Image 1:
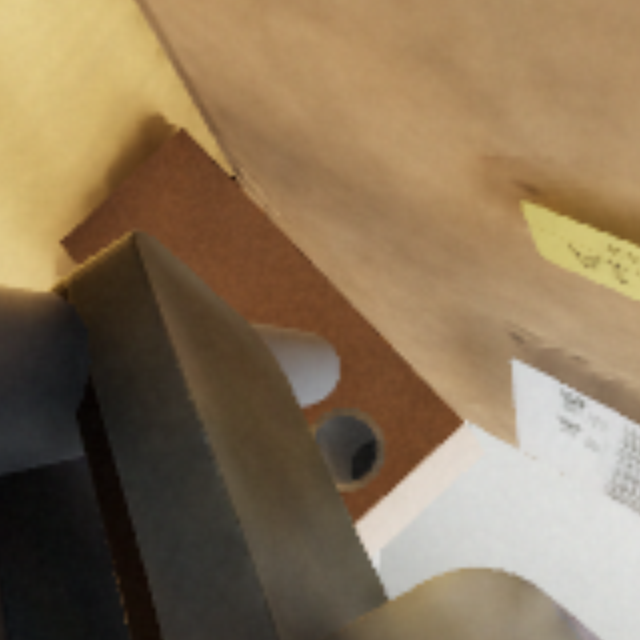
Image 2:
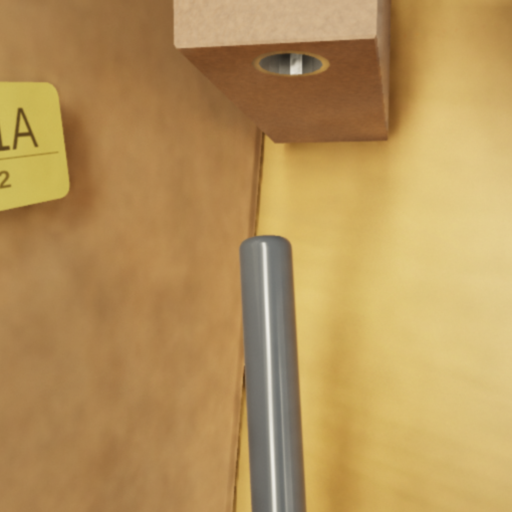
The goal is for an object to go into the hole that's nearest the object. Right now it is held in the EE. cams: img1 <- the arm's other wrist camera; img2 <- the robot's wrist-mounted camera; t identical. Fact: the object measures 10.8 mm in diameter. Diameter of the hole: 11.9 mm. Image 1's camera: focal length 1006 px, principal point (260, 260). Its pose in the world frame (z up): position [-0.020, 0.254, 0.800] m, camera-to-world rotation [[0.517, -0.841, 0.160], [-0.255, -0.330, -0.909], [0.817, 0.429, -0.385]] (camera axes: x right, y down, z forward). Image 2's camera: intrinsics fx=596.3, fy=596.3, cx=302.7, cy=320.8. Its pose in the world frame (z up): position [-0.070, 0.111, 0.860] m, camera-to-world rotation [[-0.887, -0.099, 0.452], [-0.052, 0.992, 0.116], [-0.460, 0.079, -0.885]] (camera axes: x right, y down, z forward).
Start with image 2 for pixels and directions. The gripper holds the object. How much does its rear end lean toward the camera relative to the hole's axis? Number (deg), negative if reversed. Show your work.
If it were straight, the object would be seen about 88° from end-on
It's seen about 76° from end-on
Its rear end leans 88 - 76 = 12° toward the camera, so its leading end points away from the camera
Answer: 12

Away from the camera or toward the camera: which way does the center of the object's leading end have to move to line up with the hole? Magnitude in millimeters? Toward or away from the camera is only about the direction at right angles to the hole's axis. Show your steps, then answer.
Image 2: leading end at (265, 239), hole at (290, 64)
Image 1: leading end at (305, 367), hole at (344, 449)
Let g be the gap along the axis, d the offset away from image 2's camera, and s the offset to the right in image 2
s ≈ -4.8 mm
In image 2 it looks 33.1 mm out along the axis: 0.95 g + 0.31 d + 0.01 s = 33.1
In image 1 it looks 10.9 mm out along the axis: 0.23 g + 0.84 d + 0.49 s = 10.9
Solving: g = 32.7 mm, d = 6.8 mm
Answer: Toward, 6.8 mm

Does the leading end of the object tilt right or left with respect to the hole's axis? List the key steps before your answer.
Leading end at (265, 239)
50 mm back along its center line: (278, 488)
If it were straight, that would be at (264, 476)
The difference has a component of 14.5 px right
At about 4.88 px/mm, that's 14.5 / 4.88 = 3.0 mm
Its rear end leans asin(3.0 / 50) = 3° that way, so its leading end points left
Answer: Left

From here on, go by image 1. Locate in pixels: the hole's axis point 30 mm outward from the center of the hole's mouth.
(304, 425)

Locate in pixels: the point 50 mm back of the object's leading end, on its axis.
(213, 371)

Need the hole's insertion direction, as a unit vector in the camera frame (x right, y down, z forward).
[0.28, 0.29, 0.92]

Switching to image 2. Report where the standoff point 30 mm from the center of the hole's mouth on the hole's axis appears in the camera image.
(289, 224)

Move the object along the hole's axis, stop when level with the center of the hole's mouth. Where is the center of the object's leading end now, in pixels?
(265, 75)

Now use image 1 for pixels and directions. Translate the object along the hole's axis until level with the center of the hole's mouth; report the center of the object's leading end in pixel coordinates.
(348, 402)
